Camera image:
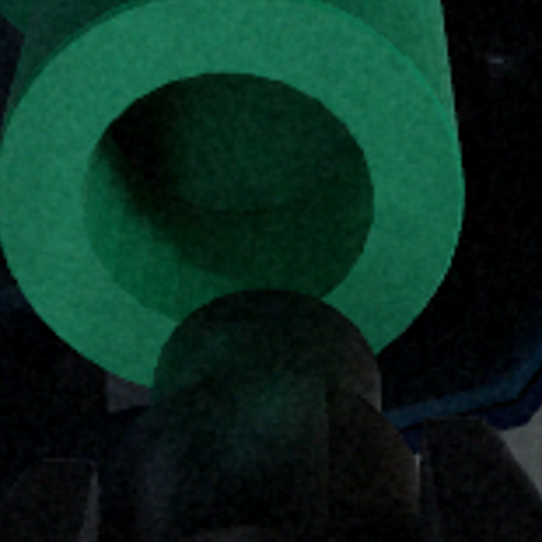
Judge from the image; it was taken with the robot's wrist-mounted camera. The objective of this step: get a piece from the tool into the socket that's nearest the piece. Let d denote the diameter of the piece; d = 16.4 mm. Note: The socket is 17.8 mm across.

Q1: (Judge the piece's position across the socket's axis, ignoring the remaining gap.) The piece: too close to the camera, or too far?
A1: Too far
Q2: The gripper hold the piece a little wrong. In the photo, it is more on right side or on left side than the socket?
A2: Right side
